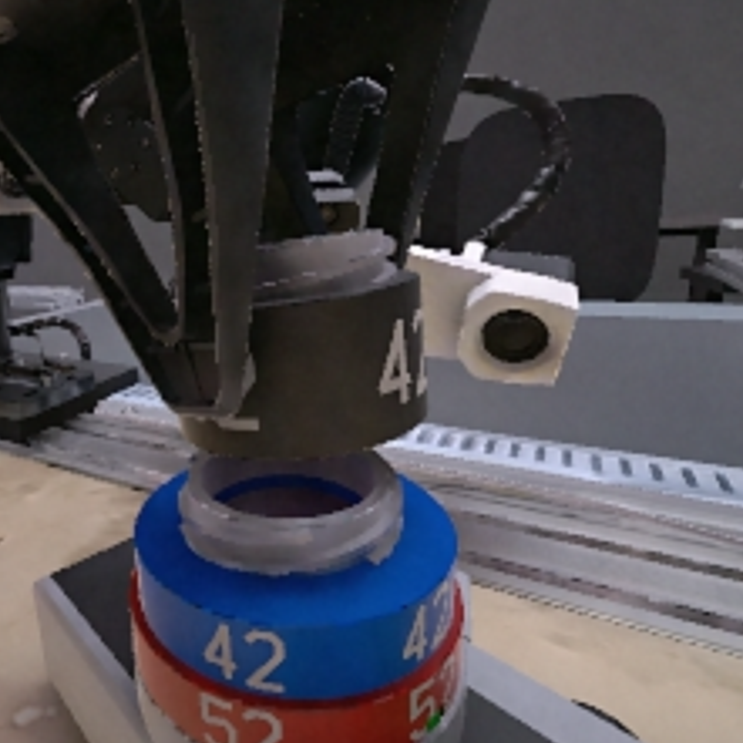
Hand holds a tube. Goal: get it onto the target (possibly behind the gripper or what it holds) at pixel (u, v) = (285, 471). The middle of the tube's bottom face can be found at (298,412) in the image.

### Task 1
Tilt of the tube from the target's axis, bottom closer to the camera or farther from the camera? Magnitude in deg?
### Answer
Closer, 2.1°

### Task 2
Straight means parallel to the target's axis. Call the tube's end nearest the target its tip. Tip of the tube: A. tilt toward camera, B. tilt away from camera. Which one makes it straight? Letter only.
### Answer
B

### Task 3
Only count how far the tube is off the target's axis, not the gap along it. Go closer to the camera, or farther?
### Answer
Closer.

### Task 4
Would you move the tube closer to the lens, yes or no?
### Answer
Yes

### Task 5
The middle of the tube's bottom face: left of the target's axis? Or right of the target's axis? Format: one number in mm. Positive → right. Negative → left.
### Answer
+3.0

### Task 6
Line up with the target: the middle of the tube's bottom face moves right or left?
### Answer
Left

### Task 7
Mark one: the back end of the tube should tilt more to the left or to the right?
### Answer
right

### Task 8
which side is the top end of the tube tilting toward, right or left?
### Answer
left
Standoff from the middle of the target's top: 7.2 mm
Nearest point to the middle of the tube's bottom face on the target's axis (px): (284,436)
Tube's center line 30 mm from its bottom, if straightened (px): (295,268)
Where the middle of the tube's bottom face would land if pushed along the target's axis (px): (299,444)
